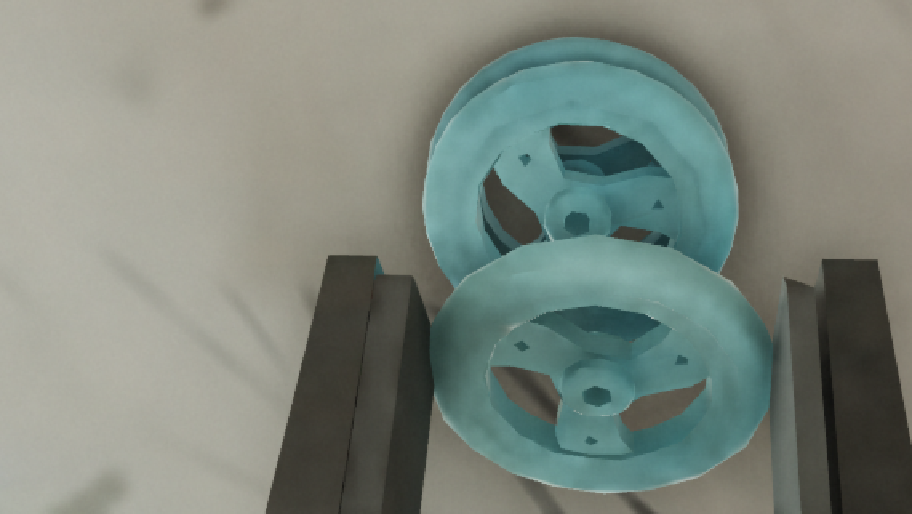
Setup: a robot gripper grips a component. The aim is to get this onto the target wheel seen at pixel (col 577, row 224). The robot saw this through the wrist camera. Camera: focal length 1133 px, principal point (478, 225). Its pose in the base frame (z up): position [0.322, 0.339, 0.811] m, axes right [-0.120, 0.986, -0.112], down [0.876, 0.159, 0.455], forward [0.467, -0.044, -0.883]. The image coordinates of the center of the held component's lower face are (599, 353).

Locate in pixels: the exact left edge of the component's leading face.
(433, 342)
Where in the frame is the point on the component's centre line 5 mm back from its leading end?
(596, 396)
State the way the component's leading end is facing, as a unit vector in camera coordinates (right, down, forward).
[0.12, -0.65, 0.75]
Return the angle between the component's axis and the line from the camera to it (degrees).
47.0
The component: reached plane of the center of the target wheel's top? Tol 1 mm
No
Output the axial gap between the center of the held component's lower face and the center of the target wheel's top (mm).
11
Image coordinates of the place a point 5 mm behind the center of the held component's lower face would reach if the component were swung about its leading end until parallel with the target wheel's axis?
(597, 386)
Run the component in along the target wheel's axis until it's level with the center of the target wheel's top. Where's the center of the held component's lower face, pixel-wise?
(601, 290)
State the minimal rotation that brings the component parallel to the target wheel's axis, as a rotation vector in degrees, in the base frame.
[1, -13, 0]
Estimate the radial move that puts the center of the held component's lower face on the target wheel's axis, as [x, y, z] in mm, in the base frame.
[-6.9, -3.5, 0.0]
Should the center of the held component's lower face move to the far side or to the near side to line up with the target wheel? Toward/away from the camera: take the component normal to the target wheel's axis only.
Near side
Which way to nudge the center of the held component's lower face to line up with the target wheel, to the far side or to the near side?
Near side
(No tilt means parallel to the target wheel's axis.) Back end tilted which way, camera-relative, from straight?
Away from the camera.
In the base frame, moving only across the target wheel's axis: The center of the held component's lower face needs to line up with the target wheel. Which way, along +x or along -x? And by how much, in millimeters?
7 mm -x
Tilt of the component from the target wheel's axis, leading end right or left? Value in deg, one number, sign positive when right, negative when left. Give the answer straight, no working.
0.5
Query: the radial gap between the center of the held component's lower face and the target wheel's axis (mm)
8
